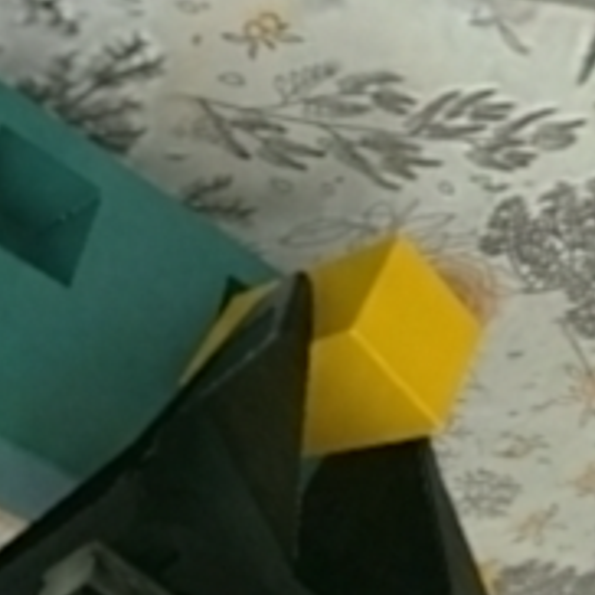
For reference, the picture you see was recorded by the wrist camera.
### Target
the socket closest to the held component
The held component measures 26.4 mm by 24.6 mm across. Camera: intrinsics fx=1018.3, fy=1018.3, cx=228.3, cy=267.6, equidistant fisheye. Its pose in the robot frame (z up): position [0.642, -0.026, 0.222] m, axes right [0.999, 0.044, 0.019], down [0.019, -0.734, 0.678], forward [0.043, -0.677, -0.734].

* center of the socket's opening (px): [261, 348]
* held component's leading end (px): [248, 380]
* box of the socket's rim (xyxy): [203, 273, 312, 423]
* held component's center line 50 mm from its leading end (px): [423, 330]
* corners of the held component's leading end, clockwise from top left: [232, 297], [311, 377], [263, 465], [177, 383]
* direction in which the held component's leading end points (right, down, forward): [-0.60, 0.25, 0.76]
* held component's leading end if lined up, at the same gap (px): [296, 335]
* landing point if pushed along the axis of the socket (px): [212, 392]
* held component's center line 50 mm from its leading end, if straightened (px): [431, 316]

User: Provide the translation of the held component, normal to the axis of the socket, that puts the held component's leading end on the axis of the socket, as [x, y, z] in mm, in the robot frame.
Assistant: [11.4, -2.3, -15.6]

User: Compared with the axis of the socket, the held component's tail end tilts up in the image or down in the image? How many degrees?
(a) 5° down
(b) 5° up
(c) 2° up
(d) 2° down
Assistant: d

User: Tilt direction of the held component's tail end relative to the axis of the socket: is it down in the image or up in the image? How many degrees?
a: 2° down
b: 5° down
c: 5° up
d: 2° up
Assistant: a

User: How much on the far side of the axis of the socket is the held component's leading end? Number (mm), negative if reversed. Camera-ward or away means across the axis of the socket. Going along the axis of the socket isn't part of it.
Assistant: -18.6

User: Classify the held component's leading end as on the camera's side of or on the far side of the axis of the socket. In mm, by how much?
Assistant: camera's side, 18.6 mm

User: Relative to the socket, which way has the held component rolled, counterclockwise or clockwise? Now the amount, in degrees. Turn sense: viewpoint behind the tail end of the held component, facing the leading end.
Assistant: clockwise, 15°

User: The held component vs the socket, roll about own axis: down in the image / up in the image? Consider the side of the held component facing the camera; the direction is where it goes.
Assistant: up

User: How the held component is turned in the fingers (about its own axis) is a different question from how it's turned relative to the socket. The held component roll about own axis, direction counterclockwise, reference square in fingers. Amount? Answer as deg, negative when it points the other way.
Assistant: -3

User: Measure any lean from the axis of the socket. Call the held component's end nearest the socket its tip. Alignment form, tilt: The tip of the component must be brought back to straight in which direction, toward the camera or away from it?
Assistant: The tip must be brought back 4° toward the camera.

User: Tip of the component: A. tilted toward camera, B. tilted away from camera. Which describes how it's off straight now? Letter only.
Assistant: B

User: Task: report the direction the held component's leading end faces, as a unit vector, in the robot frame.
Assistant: [-0.56, -0.73, -0.40]

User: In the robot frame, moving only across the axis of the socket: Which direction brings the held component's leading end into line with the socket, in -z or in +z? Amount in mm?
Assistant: -z, 15.6 mm

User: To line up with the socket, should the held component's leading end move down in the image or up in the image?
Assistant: up
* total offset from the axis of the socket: 19.4 mm
